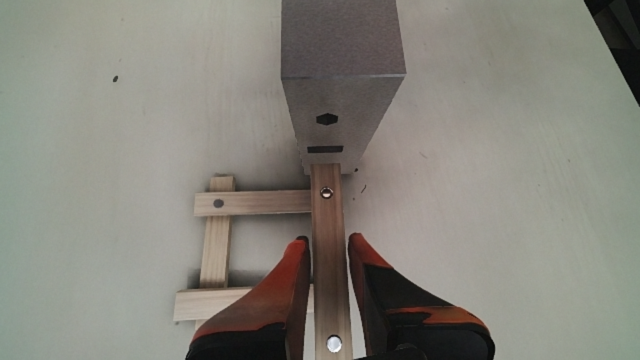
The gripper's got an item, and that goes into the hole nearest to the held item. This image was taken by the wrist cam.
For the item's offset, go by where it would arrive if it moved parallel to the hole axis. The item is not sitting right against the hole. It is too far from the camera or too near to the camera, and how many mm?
Too far from the camera, by 3.3 mm.
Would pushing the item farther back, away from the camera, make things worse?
Yes
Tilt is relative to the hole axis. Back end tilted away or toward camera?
toward
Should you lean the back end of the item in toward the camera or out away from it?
away
